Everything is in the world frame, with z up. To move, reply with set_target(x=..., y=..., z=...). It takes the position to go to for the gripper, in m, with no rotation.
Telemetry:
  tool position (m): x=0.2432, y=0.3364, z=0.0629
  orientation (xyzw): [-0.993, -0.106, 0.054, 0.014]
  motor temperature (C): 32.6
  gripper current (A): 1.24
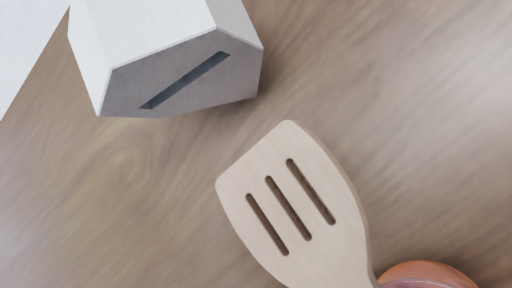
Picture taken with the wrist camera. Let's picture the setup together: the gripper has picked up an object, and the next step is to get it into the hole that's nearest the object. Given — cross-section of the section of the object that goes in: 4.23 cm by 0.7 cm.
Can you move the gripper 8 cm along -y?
set_target(x=0.2432, y=0.2564, z=0.0629)
